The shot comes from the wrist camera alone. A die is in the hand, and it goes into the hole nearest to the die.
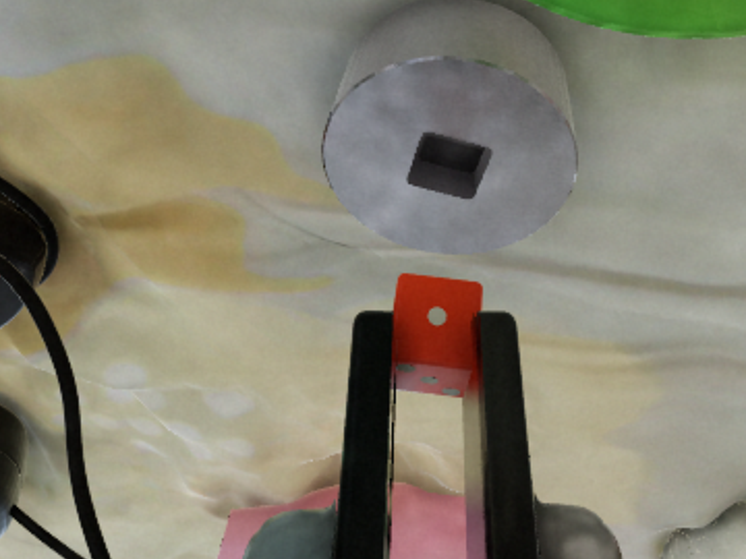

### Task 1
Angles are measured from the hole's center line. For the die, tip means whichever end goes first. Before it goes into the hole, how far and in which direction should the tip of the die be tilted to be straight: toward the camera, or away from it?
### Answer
12.7° away from the camera
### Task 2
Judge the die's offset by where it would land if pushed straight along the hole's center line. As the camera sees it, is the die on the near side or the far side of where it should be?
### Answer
the far side
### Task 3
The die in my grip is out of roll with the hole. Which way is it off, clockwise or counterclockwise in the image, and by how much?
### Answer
Counterclockwise, by 10.3°.
